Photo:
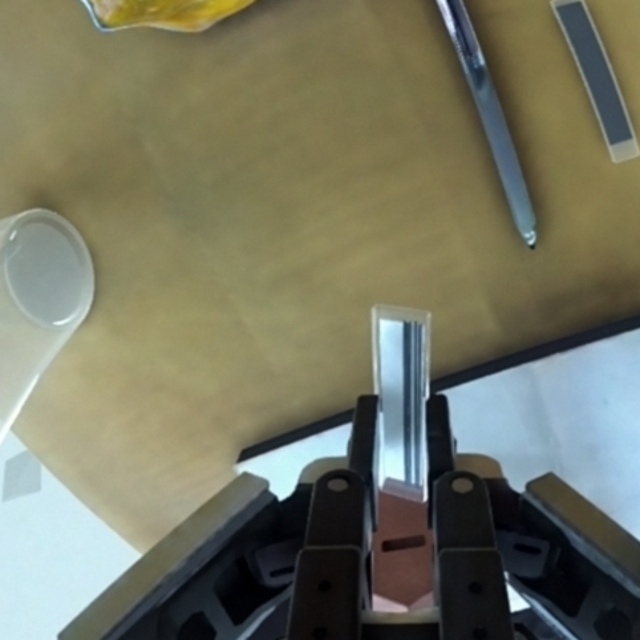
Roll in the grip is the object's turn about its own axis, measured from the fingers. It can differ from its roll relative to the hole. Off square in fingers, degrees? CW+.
+23°
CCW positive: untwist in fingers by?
+23°
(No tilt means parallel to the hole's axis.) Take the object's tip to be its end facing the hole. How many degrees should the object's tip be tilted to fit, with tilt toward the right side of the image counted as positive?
12°
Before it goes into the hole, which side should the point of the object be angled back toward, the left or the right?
It should be angled back toward the right.
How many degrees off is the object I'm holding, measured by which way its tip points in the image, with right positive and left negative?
-12°
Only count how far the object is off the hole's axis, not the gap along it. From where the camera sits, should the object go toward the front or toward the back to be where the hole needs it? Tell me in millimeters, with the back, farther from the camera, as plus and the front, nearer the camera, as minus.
+6.0 mm
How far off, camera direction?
6.0 mm too close to the camera.
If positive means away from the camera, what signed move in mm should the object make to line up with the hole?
+6.0 mm
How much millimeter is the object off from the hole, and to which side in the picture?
6.4 mm to the right
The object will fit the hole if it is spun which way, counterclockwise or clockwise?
counterclockwise
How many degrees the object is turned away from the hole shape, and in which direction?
24° clockwise
